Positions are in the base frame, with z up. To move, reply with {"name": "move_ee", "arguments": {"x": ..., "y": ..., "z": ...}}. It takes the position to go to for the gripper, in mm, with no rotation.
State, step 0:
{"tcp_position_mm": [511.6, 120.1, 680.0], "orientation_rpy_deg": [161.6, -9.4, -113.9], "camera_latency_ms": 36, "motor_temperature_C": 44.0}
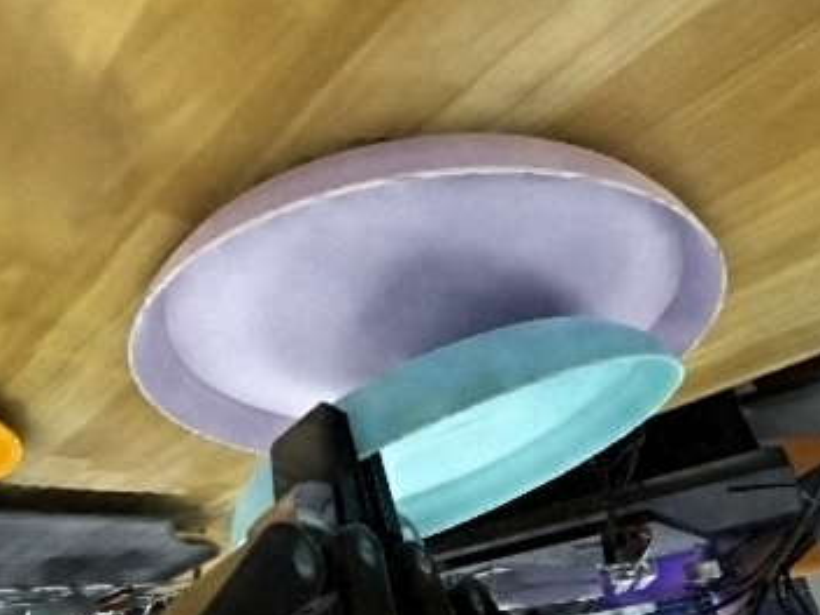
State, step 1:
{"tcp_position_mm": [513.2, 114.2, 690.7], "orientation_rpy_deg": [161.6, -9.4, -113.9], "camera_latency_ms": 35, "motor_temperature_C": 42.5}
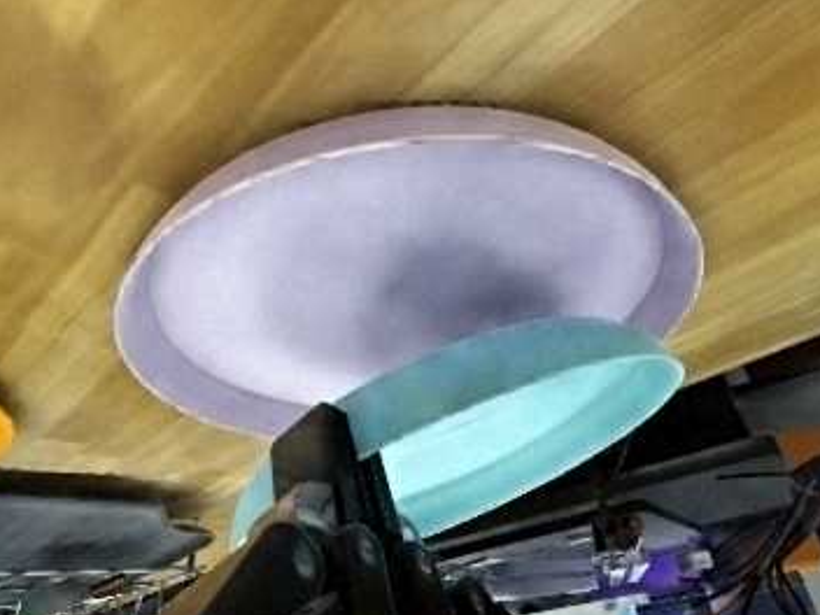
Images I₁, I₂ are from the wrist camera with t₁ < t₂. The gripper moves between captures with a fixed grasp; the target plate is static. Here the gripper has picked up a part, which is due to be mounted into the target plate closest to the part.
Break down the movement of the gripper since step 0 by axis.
[1.6, -5.9, 10.7]
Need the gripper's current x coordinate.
513.2 mm
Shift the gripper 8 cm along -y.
{"name": "move_ee", "arguments": {"x": 513.2, "y": 34.2, "z": 690.7}}
